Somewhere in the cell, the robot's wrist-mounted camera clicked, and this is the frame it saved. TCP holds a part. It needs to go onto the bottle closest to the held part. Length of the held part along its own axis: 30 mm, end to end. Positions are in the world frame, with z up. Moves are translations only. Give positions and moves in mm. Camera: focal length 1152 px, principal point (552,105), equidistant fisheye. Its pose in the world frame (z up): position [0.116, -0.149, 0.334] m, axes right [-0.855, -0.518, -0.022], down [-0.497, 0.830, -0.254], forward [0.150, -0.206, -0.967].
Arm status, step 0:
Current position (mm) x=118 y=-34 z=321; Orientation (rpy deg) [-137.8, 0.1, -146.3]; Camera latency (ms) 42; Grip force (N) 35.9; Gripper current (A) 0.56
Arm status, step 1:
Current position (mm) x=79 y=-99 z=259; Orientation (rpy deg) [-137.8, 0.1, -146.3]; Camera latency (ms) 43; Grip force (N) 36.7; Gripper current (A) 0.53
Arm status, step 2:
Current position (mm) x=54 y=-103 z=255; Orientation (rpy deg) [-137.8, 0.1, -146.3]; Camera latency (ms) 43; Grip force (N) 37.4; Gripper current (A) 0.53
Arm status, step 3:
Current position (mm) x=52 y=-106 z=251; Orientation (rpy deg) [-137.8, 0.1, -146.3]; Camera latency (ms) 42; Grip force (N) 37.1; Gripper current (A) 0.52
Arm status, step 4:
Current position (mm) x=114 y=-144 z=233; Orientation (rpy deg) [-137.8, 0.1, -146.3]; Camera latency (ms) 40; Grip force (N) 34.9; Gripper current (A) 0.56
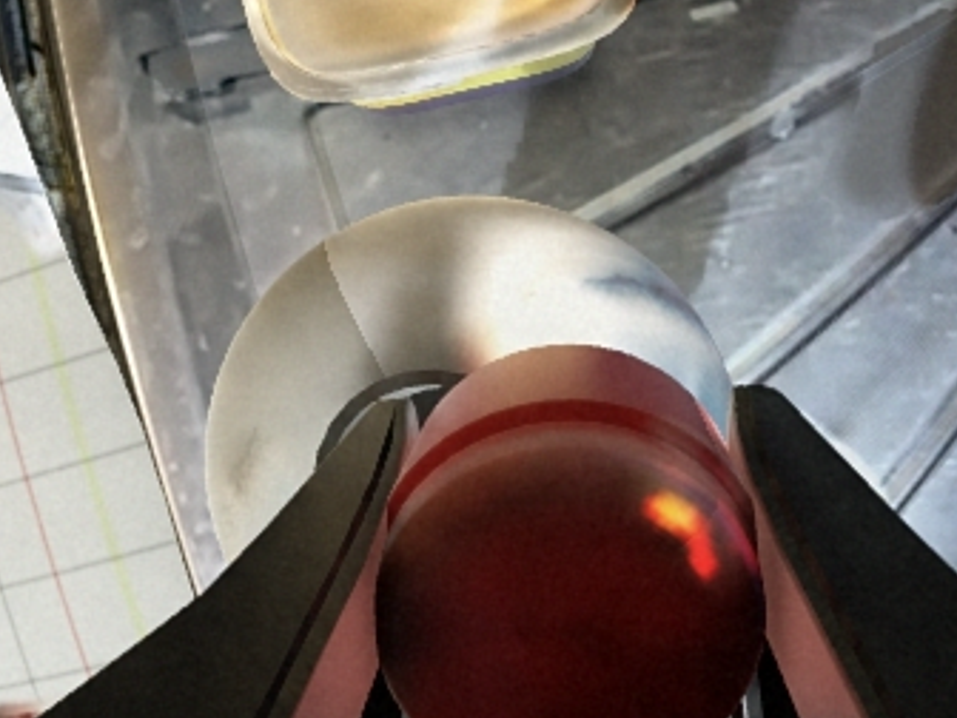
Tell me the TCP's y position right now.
-144 mm
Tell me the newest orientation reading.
[-137.8, 0.1, -146.3]
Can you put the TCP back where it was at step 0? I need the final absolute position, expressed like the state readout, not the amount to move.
x=118 y=-34 z=321
